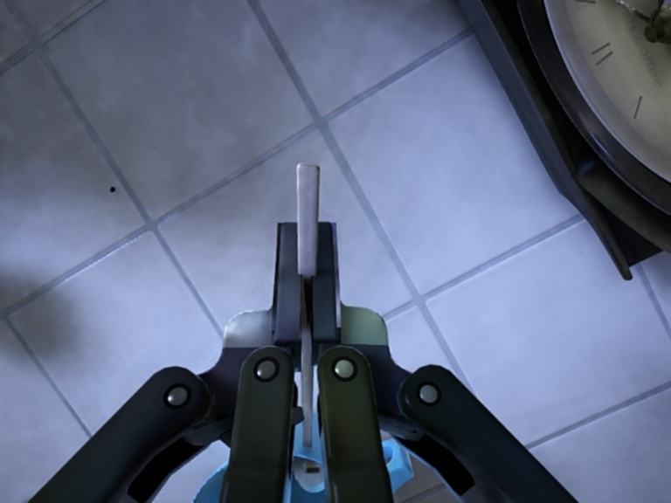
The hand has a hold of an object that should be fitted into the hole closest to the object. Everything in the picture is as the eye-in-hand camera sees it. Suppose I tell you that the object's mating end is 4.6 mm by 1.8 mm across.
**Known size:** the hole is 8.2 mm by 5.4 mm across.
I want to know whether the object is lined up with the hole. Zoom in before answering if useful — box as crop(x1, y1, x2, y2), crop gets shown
crop(240, 390, 340, 490)
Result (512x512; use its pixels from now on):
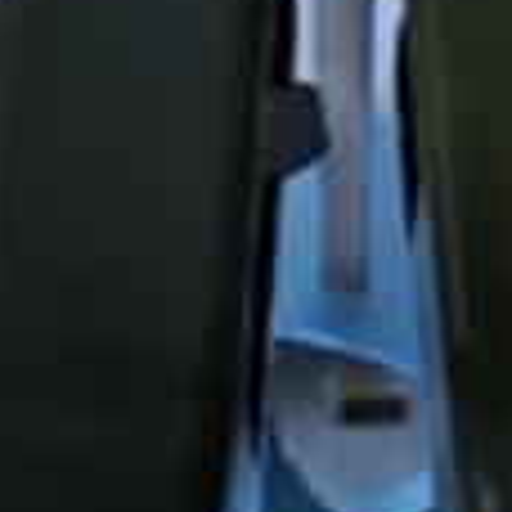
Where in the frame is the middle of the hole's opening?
(366, 395)
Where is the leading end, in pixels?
(343, 289)
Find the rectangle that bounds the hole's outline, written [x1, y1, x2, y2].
[325, 365, 407, 427]
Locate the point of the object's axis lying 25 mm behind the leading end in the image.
(344, 196)
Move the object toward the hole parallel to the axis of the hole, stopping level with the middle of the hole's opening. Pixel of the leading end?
(358, 329)
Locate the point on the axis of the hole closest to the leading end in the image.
(351, 361)
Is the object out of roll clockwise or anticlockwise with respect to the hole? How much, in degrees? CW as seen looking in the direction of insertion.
Clockwise, 8 degrees
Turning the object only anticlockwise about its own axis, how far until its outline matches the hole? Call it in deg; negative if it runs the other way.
8
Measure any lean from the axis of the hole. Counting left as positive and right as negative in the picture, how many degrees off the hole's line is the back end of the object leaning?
-4°
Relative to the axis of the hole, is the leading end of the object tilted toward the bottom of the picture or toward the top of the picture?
Down
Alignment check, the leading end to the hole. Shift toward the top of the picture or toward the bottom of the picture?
Down
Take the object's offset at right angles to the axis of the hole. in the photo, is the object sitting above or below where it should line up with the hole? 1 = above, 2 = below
1
